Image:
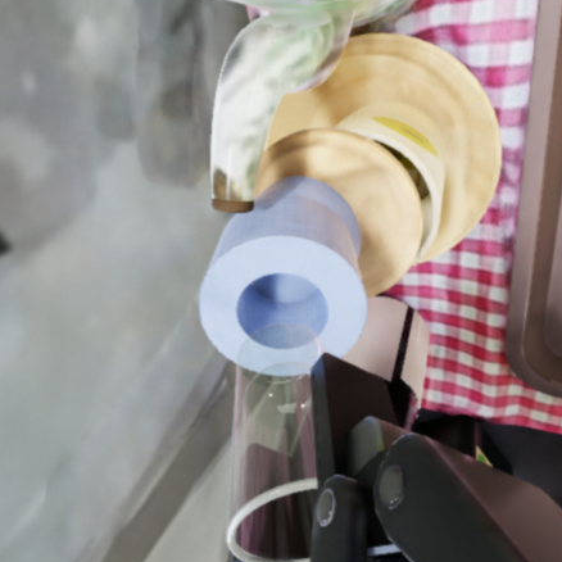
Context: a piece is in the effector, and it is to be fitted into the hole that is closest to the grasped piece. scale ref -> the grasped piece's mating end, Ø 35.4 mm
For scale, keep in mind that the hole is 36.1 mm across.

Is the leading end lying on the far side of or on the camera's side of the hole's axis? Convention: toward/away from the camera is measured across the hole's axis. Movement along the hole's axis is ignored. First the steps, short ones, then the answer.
Leading end at (280, 353), hole at (282, 313)
Gap along the axis ≈ 20.2 mm
Pushed straight in, it lands at (282, 318)
Its miss has a component of 5.5 px away from the camera
Scale that way ≈ 2.09 px/mm
Offset = 5.5 / 2.09 = 2.6 mm
=> Far side
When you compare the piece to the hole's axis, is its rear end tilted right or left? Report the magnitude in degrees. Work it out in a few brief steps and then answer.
Leading end at (280, 353)
50 mm back along its center line: (305, 503)
If it were straight, that would be at (271, 494)
The difference has a component of 35.2 px right
At about 4.09 px/mm, that's 35.2 / 4.09 = 8.6 mm
Its rear end leans asin(8.6 / 50) = 10° that way, so its leading end points left
=> 10° right
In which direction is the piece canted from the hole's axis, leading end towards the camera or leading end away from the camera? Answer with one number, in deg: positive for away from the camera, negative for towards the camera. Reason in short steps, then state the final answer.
If it were straight, the piece would be seen about 41° from end-on
It's seen about 47° from end-on
Its rear end leans 47 - 41 = 6° away from the camera, so its leading end points towards the camera
=> -6
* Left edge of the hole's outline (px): (236, 310)
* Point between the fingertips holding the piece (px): (308, 416)
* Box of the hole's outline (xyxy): [236, 273, 328, 349]
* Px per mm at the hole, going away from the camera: 2.1
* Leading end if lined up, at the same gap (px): (280, 347)
